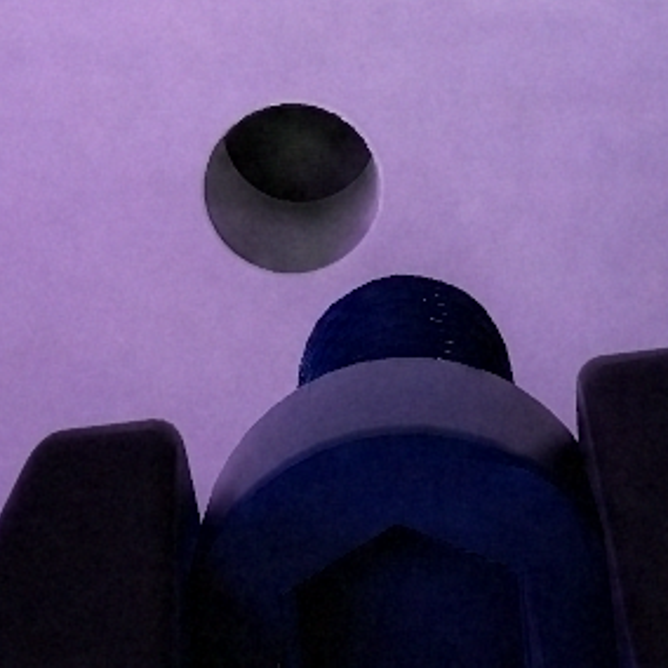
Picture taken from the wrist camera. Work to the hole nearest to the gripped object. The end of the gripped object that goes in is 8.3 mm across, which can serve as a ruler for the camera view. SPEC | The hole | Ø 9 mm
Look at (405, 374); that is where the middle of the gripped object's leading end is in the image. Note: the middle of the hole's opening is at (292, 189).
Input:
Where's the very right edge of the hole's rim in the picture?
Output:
(379, 187)

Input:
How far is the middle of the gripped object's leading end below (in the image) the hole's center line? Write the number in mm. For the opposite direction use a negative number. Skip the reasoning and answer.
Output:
-1

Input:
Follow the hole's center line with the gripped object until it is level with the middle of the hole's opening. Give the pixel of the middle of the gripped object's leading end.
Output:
(397, 159)

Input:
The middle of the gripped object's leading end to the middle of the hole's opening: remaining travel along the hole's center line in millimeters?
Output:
Unclear when looking along the axis: probably 26 to 40 mm. A side view would settle it.

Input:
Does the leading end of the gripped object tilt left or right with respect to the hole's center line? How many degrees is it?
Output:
Right, 1.0 deg

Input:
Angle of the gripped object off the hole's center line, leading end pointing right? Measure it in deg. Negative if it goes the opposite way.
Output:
1.0

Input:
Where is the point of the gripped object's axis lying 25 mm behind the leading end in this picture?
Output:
(399, 601)

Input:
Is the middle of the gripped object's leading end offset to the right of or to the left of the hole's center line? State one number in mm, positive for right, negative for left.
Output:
6

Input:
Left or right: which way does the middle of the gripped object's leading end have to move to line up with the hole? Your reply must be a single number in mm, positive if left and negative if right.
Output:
6

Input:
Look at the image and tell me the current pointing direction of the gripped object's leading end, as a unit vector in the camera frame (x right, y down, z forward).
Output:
[-0.04, -0.08, 1.00]

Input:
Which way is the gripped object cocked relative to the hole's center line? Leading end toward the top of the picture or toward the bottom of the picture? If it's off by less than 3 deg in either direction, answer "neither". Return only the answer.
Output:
Down

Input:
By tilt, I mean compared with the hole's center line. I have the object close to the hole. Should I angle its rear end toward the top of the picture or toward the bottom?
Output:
Bottom

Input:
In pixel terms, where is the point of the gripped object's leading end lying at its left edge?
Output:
(299, 376)

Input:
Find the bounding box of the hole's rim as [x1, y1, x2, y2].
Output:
[206, 105, 378, 271]

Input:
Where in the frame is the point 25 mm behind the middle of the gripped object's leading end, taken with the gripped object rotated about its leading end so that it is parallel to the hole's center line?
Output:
(415, 661)

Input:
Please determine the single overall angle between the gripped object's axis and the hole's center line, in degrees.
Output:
4.3 deg
